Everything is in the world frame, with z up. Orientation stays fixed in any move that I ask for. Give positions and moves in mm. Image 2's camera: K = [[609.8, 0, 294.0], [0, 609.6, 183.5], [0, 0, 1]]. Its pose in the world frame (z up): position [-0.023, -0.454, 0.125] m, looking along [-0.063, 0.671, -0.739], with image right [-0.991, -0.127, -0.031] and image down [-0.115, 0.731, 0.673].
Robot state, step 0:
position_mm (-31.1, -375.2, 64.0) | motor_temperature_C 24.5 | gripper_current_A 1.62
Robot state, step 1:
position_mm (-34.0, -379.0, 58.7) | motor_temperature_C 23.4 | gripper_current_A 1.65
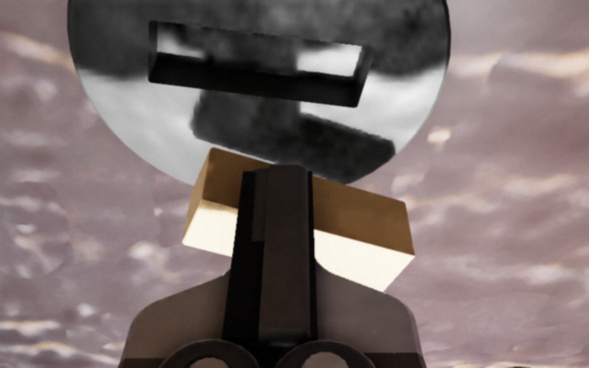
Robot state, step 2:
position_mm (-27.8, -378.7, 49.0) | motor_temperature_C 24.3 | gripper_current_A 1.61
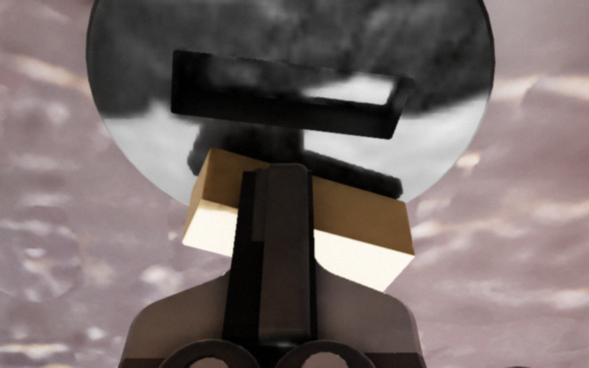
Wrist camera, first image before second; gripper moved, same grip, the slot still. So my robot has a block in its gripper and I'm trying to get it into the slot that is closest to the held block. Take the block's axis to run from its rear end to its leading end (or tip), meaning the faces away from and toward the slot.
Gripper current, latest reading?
1.61 A
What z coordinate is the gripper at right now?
49.0 mm
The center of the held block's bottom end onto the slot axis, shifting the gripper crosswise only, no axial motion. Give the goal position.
(-22.8, -400.3, 49.0)
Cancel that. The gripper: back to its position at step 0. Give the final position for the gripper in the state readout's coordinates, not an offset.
(-31.1, -375.2, 64.0)
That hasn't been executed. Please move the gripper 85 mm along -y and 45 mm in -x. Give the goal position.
(-72.8, -463.7, 49.0)
